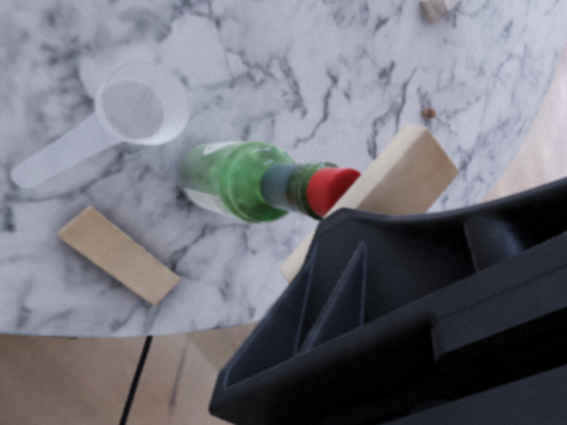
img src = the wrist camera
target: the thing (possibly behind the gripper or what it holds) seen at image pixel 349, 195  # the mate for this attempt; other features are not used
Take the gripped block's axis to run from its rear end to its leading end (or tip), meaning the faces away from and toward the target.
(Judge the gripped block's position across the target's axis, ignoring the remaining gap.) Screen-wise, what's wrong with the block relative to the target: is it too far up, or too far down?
It's too far down on the screen.
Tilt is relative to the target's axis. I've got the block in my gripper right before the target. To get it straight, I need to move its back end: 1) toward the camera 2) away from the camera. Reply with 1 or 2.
2
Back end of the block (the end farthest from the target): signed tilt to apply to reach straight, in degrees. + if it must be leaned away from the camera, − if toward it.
11°
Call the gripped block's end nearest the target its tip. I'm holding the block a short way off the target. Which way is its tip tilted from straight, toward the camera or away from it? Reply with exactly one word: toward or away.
away
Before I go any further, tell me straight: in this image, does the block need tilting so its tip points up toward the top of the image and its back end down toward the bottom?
No
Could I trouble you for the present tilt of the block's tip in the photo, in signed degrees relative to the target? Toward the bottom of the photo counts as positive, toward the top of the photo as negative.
-10°
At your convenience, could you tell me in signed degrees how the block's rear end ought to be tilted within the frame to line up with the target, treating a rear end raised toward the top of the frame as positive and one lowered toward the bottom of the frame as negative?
+10°
